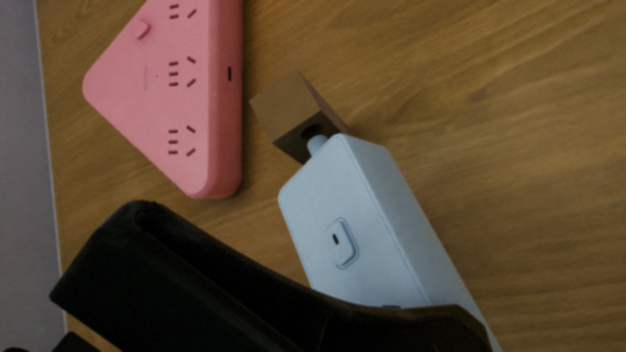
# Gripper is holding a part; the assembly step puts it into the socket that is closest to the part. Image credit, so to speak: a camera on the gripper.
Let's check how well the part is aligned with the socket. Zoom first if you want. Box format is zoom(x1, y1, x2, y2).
zoom(280, 90, 390, 200)
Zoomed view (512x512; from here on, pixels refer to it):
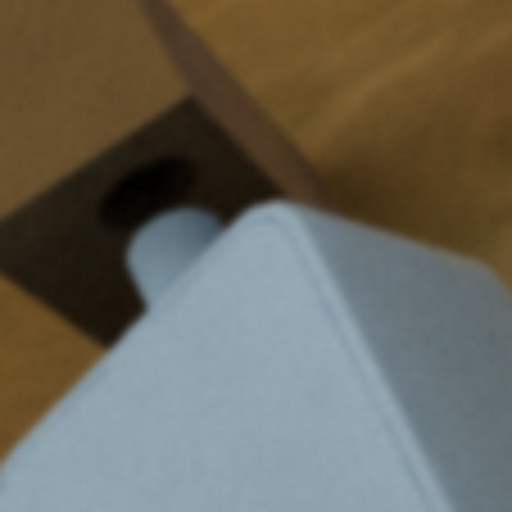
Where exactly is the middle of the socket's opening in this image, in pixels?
[149, 193]
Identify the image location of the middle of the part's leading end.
[172, 239]
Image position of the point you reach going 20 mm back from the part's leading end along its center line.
[253, 409]
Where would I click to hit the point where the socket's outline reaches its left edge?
[98, 221]
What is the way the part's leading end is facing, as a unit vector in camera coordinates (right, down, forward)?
[-0.35, -0.77, 0.53]
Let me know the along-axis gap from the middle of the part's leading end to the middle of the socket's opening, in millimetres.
3
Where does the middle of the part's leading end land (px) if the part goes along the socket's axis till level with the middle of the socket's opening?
[157, 213]
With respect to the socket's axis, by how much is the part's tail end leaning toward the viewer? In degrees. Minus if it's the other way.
9
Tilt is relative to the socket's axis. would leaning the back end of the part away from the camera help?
yes
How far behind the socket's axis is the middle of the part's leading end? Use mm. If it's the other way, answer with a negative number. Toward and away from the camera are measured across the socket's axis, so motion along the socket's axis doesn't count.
4
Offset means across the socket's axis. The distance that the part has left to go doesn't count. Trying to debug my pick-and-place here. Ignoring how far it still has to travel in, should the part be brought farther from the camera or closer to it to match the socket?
Closer
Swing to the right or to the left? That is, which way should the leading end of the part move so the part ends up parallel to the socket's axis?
Left
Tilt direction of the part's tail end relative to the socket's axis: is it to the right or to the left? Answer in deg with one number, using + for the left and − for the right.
3
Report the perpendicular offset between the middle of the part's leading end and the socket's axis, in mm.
4
